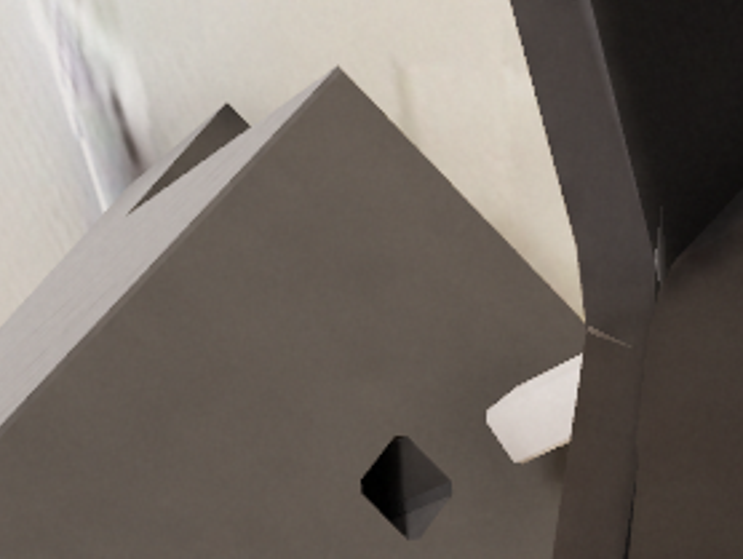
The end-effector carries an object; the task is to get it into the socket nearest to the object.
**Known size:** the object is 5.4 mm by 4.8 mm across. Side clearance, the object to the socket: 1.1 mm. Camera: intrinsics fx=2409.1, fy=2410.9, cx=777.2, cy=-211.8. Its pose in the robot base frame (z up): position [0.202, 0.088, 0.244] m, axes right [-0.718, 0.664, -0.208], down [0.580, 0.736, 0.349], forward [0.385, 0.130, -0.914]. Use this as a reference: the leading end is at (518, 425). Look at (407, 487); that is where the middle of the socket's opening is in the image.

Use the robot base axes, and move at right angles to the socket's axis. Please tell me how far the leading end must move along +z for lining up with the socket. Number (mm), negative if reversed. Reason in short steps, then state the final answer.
Move down in the image ≈ 1.0 mm, along [0.16, 0.90, 0.41]
Move farther from the camera ≈ -1.8 mm, along [-0.33, 0.44, -0.83]
z: 1.0 × 0.41 + -1.8 × -0.83 = 1.9 mm
Final answer: +1.9
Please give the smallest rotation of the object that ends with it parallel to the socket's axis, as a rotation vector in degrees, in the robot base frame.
[-1, -1, -2]
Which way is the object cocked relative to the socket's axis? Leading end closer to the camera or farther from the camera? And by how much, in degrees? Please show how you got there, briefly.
If it were straight, the object would be seen about 34° from end-on
It's seen about 32° from end-on
Its rear end leans 34 - 32 = 2° closer to the camera, so its leading end points farther from the camera
Final answer: farther, 2°
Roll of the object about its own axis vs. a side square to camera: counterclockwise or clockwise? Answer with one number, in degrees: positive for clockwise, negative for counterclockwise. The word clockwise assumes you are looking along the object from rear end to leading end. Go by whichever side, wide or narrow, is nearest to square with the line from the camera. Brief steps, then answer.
Across its leading end, its midline runs from (501, 399) to (536, 451)
Square to the camera, that would run from (505, 396) to (531, 454)
So it's rolled about 11° counterclockwise
Final answer: -11
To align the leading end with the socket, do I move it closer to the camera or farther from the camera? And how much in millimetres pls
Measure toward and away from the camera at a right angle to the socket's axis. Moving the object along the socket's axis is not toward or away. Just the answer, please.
closer, 1.8 mm
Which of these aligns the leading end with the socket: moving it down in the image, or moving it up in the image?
down
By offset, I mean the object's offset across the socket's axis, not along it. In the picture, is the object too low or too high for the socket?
It's too high in the picture.
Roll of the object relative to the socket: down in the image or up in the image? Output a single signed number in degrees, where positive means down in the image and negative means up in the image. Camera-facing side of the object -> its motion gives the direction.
-13
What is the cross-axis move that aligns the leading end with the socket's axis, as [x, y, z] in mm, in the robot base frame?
[0.8, 0.1, 2.0]
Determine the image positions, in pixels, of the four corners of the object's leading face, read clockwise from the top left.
(482, 414), (520, 384), (555, 436), (517, 467)
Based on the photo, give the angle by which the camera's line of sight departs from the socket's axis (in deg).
31°
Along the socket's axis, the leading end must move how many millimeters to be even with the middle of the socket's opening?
17.6 mm
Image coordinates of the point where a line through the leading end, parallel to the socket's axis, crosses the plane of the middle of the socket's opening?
(419, 469)
